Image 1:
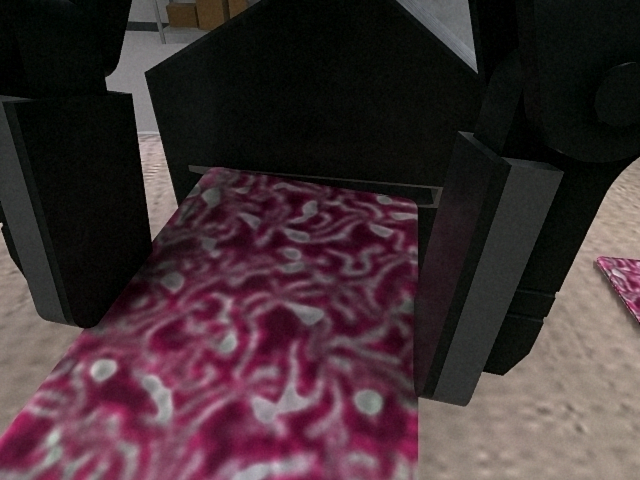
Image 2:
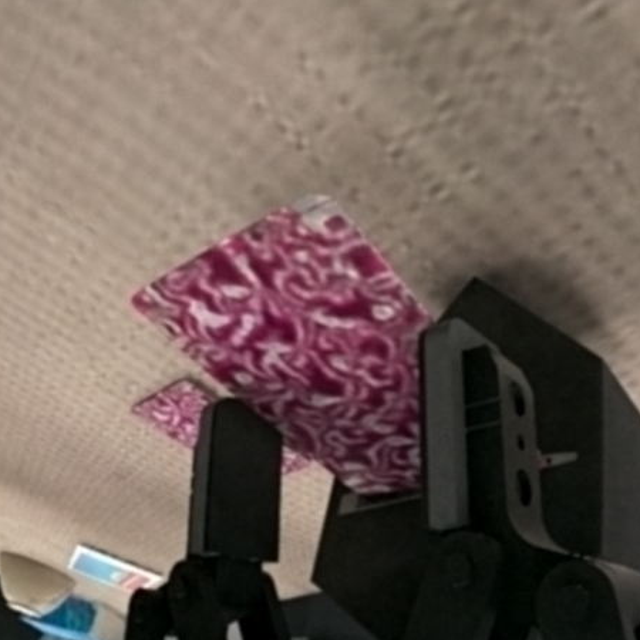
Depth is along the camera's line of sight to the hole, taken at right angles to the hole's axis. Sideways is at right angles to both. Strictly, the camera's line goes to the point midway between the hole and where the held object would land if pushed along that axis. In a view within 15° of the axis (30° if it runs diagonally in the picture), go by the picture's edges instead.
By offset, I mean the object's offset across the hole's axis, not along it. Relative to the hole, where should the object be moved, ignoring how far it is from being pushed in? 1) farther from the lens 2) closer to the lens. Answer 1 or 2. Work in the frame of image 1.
1
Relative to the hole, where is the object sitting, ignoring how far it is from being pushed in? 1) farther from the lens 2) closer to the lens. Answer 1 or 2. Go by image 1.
2
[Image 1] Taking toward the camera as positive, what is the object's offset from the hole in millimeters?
2 mm
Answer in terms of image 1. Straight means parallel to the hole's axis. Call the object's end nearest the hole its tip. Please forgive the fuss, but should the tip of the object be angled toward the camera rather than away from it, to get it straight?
No
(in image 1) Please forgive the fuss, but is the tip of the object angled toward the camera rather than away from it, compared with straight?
Yes
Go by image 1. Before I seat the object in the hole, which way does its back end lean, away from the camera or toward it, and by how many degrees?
Away from the camera, by 3 degrees.
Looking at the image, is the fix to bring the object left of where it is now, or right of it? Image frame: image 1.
The fix is to bring it right.
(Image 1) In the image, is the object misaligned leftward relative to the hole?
Yes
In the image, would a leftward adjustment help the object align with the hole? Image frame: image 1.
No
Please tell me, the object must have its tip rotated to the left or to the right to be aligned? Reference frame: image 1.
To the left.
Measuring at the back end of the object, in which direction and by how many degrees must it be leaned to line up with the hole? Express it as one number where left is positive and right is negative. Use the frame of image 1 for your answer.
-3°
